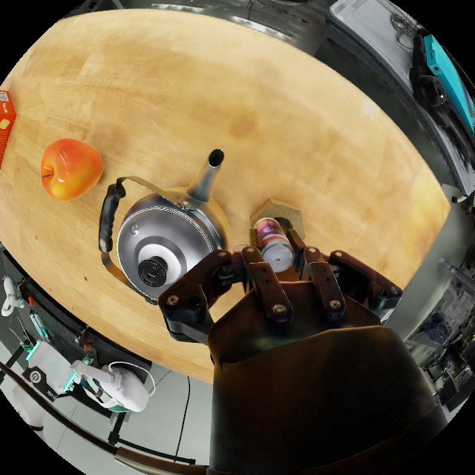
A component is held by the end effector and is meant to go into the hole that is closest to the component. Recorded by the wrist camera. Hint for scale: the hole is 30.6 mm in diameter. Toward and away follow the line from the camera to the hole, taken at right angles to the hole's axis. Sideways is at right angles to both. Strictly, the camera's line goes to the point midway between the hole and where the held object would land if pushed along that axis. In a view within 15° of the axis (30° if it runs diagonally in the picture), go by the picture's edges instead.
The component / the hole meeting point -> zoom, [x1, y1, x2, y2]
[220, 180, 320, 280]
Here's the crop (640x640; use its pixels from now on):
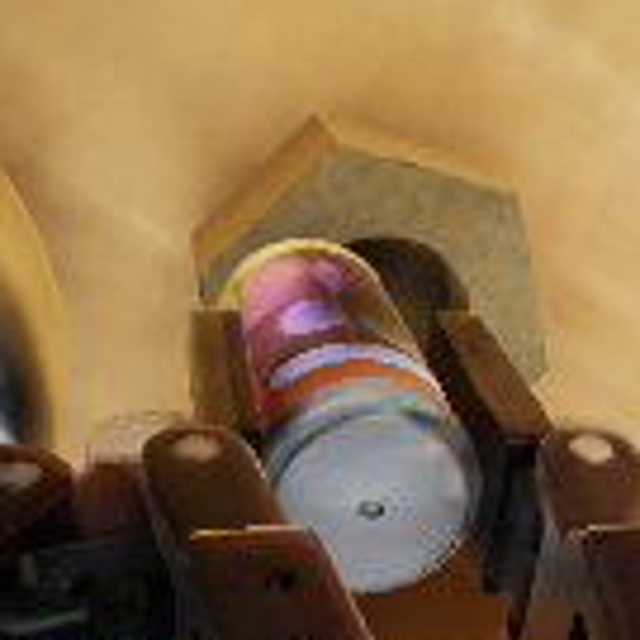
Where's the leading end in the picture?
[301, 317]
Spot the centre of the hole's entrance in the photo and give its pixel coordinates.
[379, 327]
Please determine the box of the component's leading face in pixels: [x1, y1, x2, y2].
[215, 236, 386, 394]
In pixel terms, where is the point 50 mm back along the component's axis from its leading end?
[349, 485]
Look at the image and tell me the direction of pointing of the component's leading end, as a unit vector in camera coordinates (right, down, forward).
[0.02, -0.44, 0.90]
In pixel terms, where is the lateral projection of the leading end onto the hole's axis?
[382, 331]
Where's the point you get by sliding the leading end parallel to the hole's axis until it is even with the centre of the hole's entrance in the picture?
[300, 313]
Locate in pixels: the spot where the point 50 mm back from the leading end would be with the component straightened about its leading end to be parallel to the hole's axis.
[348, 450]
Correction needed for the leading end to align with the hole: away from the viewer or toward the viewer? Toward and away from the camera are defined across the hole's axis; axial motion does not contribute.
Away
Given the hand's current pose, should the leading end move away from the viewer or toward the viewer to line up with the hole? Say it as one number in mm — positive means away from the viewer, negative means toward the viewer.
7.7
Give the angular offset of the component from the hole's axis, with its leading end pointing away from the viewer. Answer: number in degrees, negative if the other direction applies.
-5
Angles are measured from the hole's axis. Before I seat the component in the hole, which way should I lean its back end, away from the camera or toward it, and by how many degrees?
Toward the camera, by 5 degrees.
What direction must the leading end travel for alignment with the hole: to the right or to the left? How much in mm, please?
Right, 10.8 mm
